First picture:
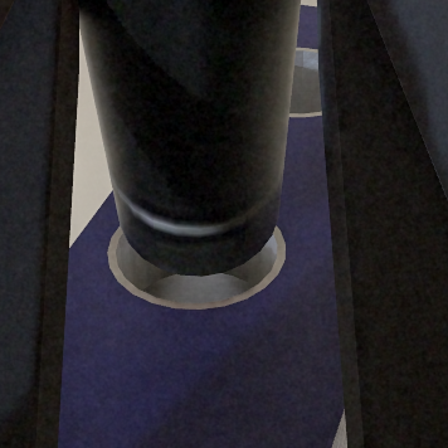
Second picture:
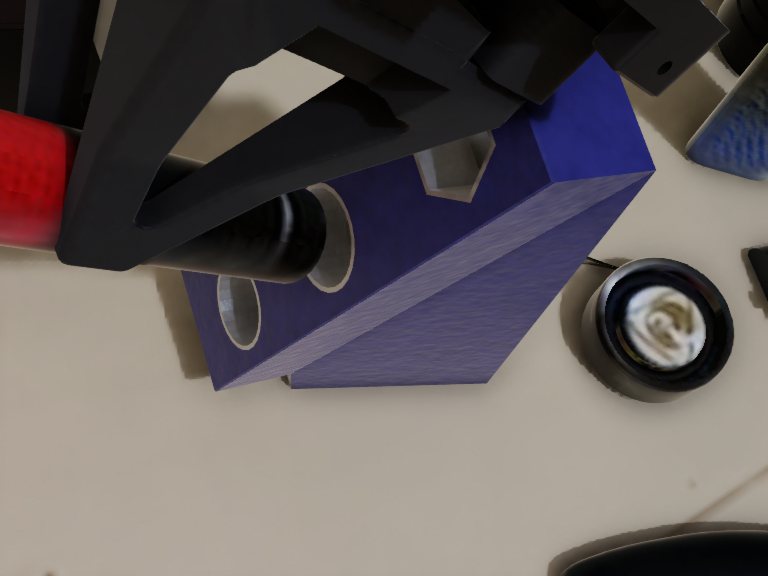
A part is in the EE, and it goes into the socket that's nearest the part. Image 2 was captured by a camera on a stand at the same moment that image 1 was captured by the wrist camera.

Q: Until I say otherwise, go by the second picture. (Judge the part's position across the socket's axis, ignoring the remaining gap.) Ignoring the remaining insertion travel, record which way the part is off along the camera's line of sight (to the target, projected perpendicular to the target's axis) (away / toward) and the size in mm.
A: Toward, 0.9 mm

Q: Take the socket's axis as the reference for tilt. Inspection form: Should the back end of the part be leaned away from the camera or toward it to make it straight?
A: The back end should be leaned 18° away from the camera.

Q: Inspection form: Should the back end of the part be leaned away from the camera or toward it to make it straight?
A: The back end should be leaned 18° away from the camera.

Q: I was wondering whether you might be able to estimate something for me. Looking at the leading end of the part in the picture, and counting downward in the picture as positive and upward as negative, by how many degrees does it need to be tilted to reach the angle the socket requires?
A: -13°

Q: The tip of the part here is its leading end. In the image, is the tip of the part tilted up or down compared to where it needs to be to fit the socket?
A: down

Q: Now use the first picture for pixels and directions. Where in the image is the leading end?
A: [198, 210]

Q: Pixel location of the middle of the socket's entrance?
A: [196, 248]

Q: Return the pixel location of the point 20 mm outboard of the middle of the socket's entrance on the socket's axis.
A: [192, 131]

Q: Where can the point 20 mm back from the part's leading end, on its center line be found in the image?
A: [193, 123]

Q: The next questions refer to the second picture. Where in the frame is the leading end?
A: [294, 236]

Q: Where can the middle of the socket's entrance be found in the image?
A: [323, 238]

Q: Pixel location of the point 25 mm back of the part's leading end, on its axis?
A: [212, 220]

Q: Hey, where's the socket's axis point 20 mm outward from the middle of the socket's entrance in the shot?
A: [247, 248]

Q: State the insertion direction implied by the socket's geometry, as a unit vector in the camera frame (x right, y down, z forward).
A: [0.81, -0.15, 0.57]

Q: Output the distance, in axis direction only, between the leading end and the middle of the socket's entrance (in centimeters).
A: 0.81

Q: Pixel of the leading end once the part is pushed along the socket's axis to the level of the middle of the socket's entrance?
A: [324, 232]

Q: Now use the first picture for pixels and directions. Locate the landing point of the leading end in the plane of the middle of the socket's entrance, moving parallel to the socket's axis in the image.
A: [199, 255]

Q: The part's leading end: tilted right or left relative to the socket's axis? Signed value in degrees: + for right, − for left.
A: 1

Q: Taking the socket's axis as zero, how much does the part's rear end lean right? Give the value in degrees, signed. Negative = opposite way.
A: -1

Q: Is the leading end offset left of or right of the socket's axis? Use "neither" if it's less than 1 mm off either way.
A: neither

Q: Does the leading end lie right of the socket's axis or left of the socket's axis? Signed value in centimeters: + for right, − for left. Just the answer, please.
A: 0.05
